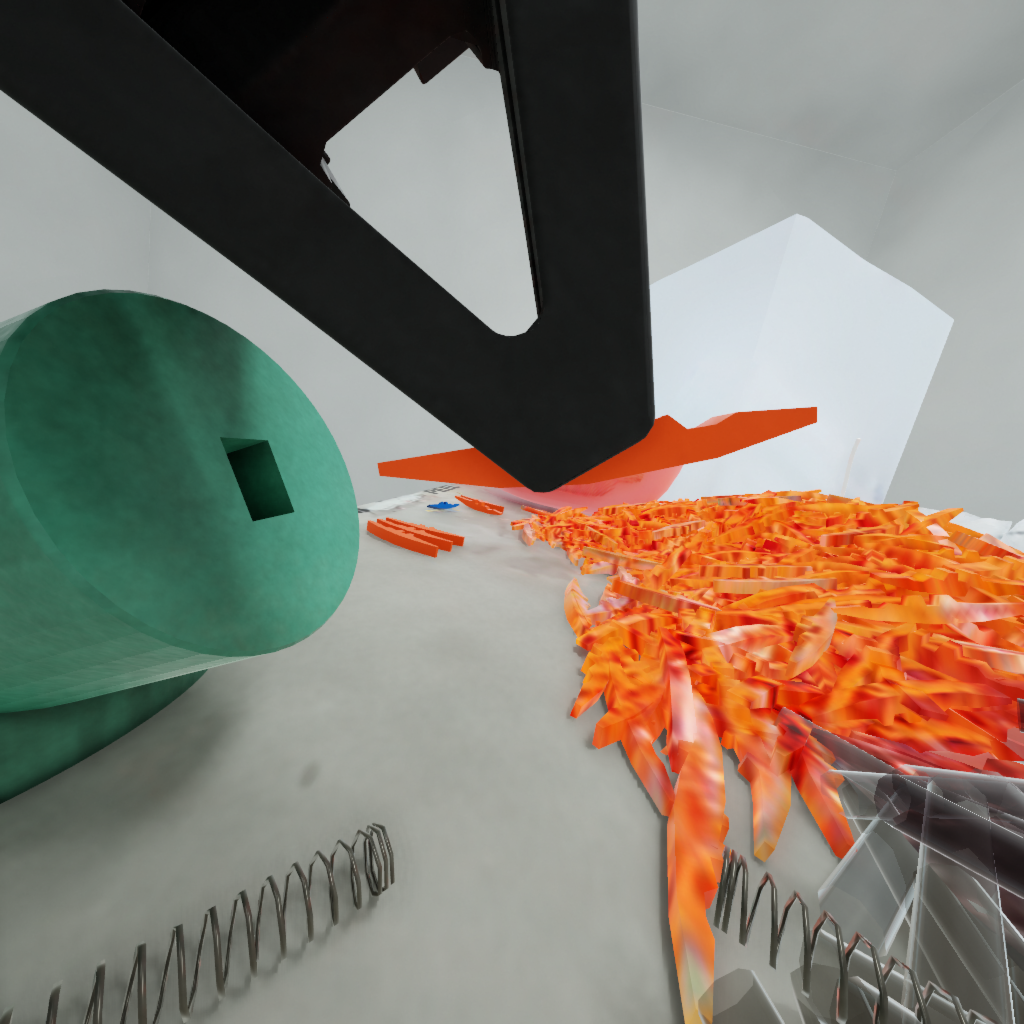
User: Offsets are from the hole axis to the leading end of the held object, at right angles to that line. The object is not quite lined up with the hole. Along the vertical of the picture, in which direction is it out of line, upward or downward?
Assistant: Downward
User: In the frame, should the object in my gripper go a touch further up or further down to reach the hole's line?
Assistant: up
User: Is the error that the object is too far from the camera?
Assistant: No
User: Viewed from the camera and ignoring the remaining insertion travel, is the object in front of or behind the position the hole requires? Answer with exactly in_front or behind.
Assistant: in_front
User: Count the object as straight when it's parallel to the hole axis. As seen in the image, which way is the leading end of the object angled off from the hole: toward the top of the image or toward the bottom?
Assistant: top
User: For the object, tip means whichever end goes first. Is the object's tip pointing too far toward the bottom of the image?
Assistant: No
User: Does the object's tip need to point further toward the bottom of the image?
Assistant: Yes
